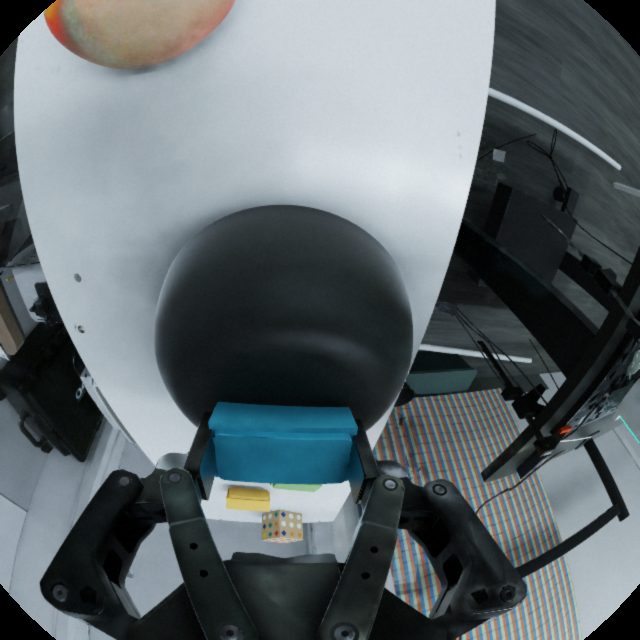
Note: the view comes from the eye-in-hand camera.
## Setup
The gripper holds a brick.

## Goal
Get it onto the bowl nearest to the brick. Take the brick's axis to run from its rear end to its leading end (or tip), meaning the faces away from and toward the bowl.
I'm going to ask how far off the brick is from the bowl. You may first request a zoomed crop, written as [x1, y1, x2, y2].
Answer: [70, 190, 460, 580]
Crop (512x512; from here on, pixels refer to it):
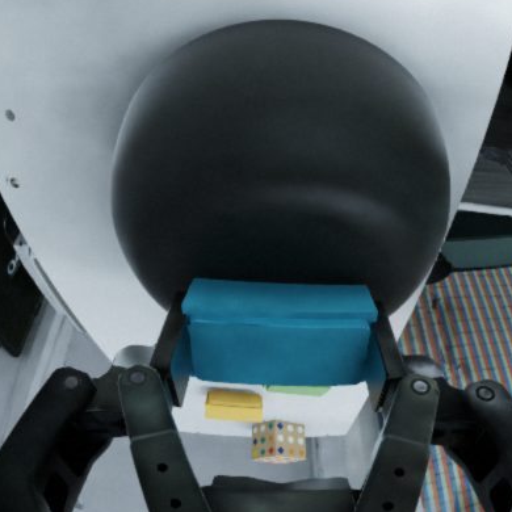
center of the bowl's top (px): [277, 295]
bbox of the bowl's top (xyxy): [149, 198, 407, 350]
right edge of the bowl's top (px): [402, 293]
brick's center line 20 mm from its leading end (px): [278, 351]
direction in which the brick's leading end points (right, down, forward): [-0.11, -0.19, 0.98]
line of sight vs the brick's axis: 34 degrees
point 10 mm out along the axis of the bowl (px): [277, 316]
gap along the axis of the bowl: 9 mm
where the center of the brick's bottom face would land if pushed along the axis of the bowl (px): [279, 300]

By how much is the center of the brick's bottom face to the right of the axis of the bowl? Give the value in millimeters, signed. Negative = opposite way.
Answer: 1

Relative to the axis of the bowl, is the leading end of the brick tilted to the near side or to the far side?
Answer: far side

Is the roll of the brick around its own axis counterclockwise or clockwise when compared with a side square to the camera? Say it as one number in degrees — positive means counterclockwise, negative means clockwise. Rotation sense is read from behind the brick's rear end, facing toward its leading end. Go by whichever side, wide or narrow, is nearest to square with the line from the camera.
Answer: -1

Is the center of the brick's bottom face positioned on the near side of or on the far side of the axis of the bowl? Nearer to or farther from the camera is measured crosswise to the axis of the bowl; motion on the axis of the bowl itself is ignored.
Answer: far side

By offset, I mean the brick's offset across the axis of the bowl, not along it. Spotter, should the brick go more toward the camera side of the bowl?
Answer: Yes
